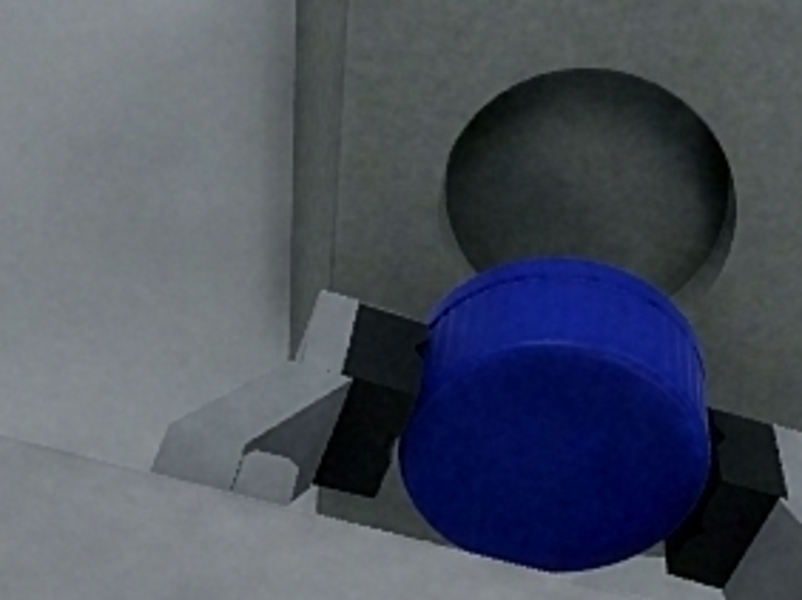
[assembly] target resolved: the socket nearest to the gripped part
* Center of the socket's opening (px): (587, 213)
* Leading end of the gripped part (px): (557, 377)
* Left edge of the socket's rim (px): (436, 214)
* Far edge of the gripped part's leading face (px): (558, 486)
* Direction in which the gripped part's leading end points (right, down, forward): [-0.06, -0.50, 0.86]
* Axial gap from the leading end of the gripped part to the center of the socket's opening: 21 mm
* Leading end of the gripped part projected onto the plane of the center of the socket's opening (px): (559, 318)
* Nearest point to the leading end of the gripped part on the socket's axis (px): (589, 262)

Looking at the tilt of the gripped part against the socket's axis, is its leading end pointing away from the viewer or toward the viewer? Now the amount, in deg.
Toward, 13 degrees

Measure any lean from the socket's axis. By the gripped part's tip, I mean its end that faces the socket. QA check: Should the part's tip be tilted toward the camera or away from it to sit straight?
The tip should be tilted 13° away from the camera.

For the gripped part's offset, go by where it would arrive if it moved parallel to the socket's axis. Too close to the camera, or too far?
Too far.

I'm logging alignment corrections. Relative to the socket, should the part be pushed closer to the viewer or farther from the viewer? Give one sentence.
It should be pushed closer to the viewer.
